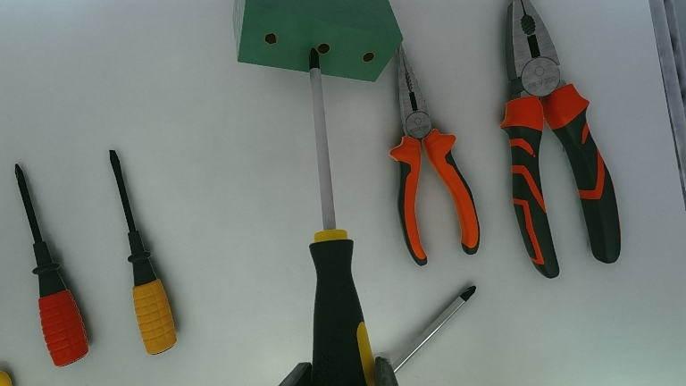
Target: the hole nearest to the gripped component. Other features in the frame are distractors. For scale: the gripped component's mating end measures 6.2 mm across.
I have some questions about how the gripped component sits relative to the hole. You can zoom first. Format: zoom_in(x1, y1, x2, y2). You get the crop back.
zoom_in(250, 20, 350, 120)
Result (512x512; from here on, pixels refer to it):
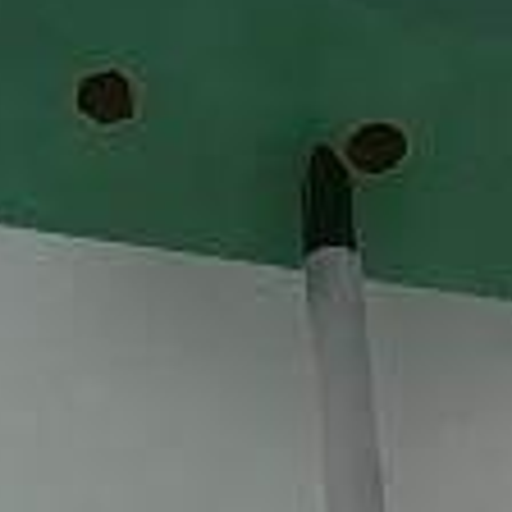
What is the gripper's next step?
Swing the gripped component's tail end 7.1° right and 6.7° to the near side, pivoting on its leading end. Move the gripped component 5.9 mm right and 2.5 mm to the far side. Then push it straight in.
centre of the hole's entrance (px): (376, 148)
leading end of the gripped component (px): (320, 149)
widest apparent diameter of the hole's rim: 63 px
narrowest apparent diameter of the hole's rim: 50 px
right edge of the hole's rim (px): (406, 140)
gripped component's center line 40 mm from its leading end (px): (352, 480)
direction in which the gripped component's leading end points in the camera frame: [-0.10, -0.97, 0.23]
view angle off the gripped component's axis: 50.5°
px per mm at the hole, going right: 9.0
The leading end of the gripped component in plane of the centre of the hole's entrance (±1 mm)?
yes
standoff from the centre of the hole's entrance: 0.6 mm
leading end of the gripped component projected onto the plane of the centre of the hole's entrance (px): (319, 145)
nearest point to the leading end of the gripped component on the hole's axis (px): (377, 153)
